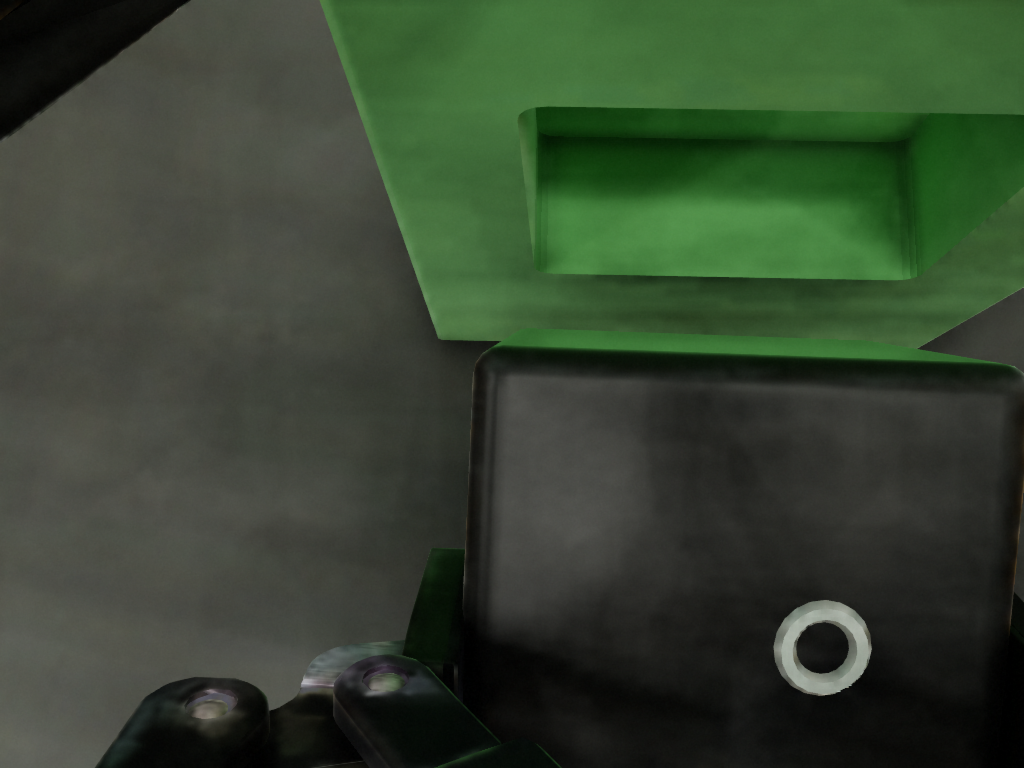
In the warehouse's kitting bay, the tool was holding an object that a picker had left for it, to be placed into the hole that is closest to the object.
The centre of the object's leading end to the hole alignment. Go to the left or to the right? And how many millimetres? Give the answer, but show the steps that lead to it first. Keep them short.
Leading end at (719, 342), hole at (757, 212)
Gap along the axis ≈ 20.8 mm
Pushed straight in, it lands at (717, 221)
Its miss has a component of 40.3 px to the left
Scale that way ≈ 6.2 px/mm
Offset = 40.3 / 6.2 = 6.5 mm
=> 6.5 mm right
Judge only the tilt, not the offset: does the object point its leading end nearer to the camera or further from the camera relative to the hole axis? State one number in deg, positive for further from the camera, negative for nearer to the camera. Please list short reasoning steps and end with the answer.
If it were straight, the object would be seen about 77° from end-on
It's seen about 93° from end-on
Its tail end leans 93 - 77 = 16° further from the camera, so its leading end points nearer to the camera
=> -16
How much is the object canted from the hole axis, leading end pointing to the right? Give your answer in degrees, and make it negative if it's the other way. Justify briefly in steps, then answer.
Leading end at (719, 342)
50 mm back along its center line: (703, 638)
If it were straight, that would be at (724, 656)
The difference has a component of 23.3 px to the left
At about 6.3 px/mm, that's 23.3 / 6.3 = 3.7 mm
Its tail end leans asin(3.7 / 50) = 4° that way, so its leading end points to the right
=> 4
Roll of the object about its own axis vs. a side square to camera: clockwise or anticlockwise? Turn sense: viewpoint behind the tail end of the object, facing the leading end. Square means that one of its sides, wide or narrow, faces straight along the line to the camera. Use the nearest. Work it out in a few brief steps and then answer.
Across its leading end, its midline runs from (493, 334) to (947, 350)
Square to the camera, that would run from (498, 332) to (961, 353)
So it's rolled about 10° clockwise
=> clockwise
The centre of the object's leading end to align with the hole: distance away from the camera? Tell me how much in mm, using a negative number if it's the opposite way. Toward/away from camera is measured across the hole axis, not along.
-3.7
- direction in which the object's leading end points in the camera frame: [0.04, -1.00, -0.09]
